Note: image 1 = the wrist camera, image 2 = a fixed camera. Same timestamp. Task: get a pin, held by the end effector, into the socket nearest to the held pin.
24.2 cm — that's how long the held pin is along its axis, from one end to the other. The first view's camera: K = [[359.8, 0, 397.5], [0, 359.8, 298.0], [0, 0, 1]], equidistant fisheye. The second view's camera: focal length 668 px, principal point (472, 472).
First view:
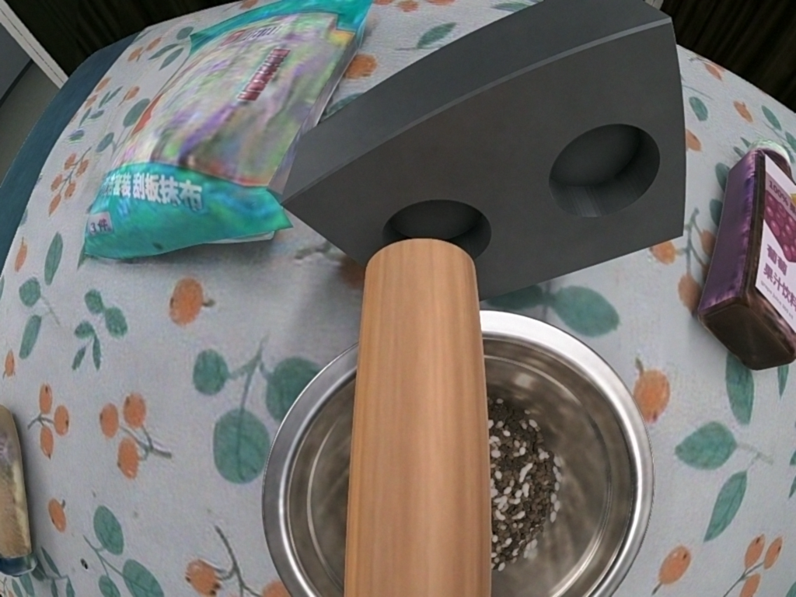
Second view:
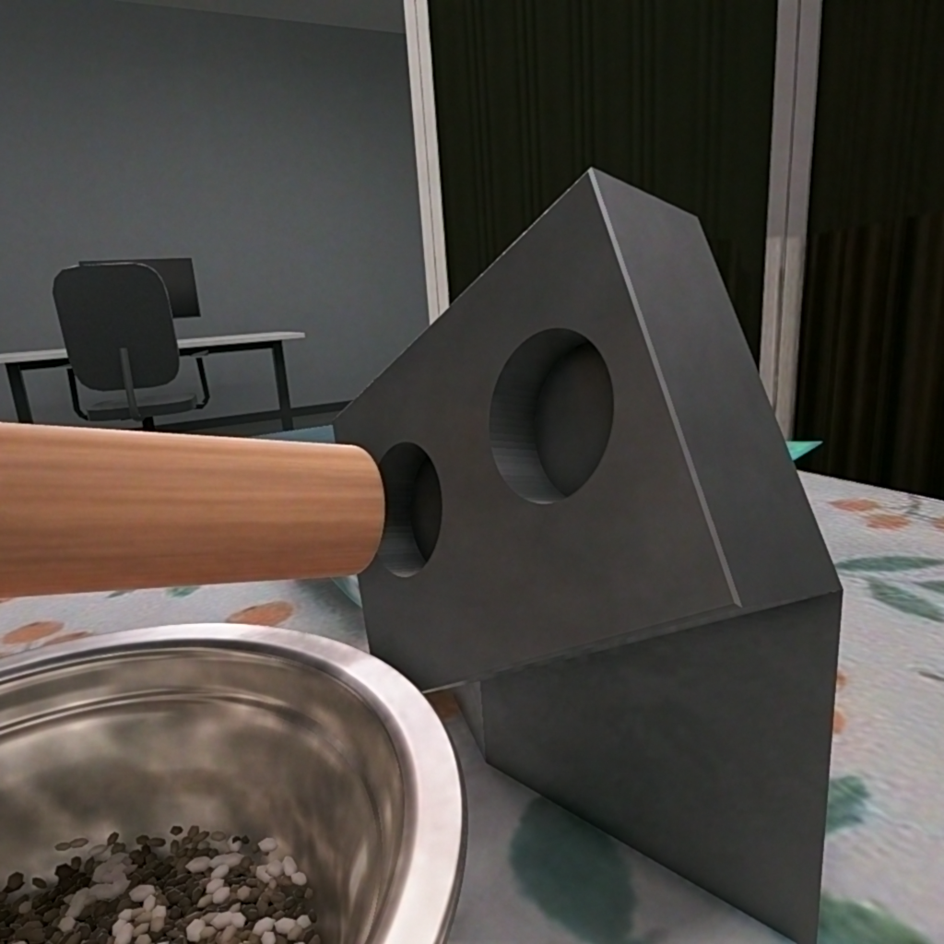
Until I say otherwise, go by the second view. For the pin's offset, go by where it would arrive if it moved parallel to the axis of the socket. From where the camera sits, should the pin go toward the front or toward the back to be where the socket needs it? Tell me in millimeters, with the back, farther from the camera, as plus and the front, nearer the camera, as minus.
-5 mm
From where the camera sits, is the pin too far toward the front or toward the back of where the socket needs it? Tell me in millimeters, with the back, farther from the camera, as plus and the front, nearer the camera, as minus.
+5 mm
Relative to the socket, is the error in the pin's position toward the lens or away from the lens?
Away from the lens
